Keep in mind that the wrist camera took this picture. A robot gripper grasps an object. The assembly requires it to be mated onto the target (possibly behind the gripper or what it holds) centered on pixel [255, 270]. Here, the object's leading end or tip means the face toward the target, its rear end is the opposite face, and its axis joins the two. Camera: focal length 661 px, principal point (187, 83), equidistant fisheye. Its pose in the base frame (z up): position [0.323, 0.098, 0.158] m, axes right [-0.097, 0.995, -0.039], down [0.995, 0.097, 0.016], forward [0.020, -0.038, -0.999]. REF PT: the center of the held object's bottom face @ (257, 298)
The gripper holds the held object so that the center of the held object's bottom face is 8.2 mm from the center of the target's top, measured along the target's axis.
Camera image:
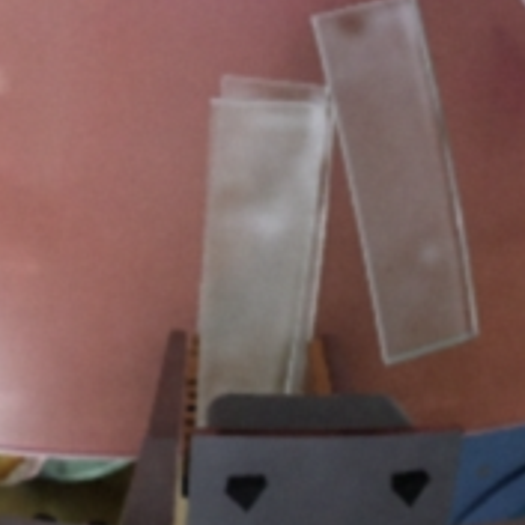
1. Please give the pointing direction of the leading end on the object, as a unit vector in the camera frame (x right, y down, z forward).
[0.03, -0.14, 0.99]
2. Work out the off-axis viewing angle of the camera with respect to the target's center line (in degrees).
17 deg
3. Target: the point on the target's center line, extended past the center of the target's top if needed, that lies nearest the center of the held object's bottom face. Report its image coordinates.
(257, 280)
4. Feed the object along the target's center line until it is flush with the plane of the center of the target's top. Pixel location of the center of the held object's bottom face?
(255, 287)
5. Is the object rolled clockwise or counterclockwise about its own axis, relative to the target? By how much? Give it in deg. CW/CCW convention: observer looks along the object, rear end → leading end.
counterclockwise, 3 deg
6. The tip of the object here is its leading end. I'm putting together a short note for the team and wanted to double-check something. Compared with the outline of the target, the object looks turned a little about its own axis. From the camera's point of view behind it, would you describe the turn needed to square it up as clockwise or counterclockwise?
Clockwise
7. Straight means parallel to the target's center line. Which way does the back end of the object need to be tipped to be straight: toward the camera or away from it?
The back end needs to be tipped toward the camera.
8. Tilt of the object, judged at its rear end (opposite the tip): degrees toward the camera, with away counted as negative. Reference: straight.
-7°
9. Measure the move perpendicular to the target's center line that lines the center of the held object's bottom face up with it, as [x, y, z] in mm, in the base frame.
[-4.4, -0.5, 0.0]
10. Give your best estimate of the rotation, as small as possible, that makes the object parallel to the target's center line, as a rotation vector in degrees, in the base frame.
[1, -7, 0]
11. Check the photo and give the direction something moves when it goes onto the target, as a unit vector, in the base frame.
[0.00, 0.00, -1.00]
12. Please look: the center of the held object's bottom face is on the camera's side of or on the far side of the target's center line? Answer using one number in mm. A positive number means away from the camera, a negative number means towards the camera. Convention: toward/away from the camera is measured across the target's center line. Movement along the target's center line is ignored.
+4.4
